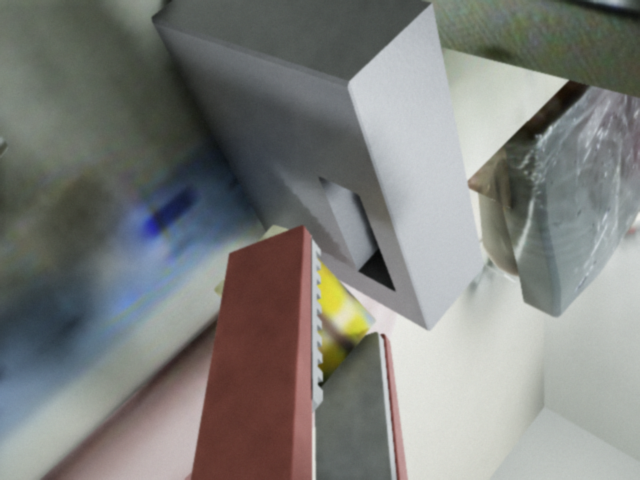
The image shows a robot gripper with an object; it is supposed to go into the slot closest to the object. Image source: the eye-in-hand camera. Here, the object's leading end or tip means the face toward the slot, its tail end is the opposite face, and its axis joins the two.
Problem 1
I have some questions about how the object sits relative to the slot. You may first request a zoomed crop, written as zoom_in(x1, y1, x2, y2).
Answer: zoom_in(200, 180, 430, 410)
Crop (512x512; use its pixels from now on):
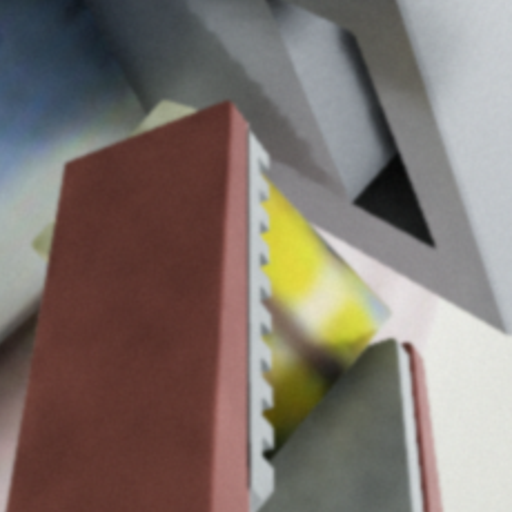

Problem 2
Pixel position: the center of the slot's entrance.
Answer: [354, 127]

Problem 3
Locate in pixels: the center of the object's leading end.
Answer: [282, 207]

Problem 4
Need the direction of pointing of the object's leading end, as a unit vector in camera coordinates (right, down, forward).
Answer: [0.64, -0.73, 0.22]

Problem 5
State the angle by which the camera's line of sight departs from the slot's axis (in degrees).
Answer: 68.2°

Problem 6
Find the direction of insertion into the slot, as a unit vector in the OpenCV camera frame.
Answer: [0.65, -0.68, 0.33]

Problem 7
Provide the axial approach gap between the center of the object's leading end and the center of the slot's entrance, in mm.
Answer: 12.8 mm

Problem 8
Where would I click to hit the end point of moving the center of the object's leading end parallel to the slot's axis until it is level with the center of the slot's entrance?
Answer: [355, 129]

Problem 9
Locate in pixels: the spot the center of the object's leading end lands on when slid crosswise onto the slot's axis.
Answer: [281, 205]

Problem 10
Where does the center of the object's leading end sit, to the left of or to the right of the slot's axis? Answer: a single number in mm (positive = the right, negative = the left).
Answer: 0.2

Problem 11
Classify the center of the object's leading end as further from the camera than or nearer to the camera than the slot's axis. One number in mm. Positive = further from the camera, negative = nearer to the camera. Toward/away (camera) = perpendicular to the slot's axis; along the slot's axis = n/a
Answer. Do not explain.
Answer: 0.3

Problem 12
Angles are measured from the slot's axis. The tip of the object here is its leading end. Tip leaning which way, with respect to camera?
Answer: Toward the camera.

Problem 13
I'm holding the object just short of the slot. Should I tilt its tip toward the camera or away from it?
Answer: Away from the camera.

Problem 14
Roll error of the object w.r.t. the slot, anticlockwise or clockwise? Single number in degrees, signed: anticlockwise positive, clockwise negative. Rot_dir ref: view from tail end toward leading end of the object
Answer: 23.8
